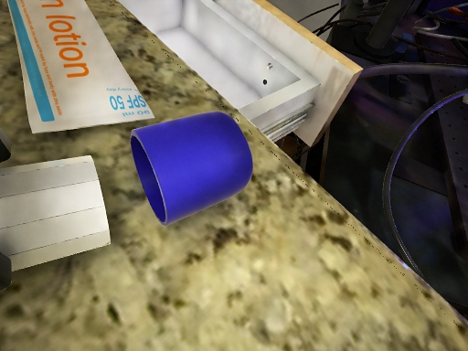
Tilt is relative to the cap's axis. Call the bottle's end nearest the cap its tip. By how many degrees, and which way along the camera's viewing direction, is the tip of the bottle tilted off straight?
3° away from the camera
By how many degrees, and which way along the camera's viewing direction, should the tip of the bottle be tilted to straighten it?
3° toward the camera
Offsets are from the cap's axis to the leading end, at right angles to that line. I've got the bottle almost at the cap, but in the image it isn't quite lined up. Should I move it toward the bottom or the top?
top
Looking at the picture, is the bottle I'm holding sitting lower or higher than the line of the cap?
lower
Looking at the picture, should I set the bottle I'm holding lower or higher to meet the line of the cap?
higher
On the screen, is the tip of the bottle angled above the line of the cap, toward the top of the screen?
No
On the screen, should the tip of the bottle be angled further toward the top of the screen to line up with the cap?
Yes
